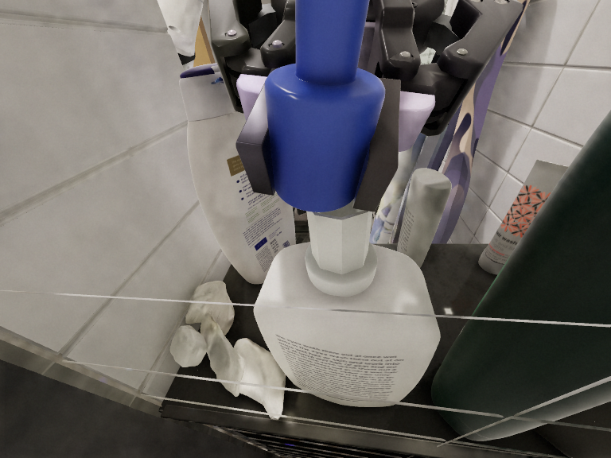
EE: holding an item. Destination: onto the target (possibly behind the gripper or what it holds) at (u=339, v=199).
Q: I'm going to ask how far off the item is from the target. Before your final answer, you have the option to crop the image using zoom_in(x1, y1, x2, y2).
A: zoom_in(190, 0, 550, 360)
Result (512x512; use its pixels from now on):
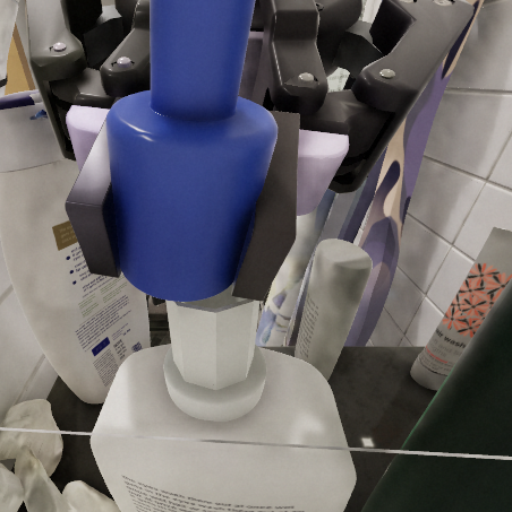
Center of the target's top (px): (212, 283)
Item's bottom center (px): (179, 258)
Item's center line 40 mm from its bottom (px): (199, 38)
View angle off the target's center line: 58.0°
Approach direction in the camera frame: [0.11, 0.77, 0.63]
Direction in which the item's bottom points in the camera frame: [-0.03, 0.63, 0.78]
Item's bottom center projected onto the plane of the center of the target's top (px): (181, 282)
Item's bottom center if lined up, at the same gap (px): (212, 258)

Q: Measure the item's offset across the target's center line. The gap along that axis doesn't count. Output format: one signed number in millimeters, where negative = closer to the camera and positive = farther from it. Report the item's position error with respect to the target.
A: 1.2

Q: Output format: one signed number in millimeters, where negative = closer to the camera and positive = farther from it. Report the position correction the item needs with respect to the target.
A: -1.2

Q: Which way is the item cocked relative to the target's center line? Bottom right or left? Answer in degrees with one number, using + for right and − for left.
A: -8.7

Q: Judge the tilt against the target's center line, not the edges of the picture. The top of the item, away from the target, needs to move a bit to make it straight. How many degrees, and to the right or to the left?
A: 8.7° to the left

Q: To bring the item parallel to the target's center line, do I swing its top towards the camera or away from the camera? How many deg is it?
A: Away, 11.4°

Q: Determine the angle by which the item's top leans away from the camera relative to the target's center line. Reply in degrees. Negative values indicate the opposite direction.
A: -11.4
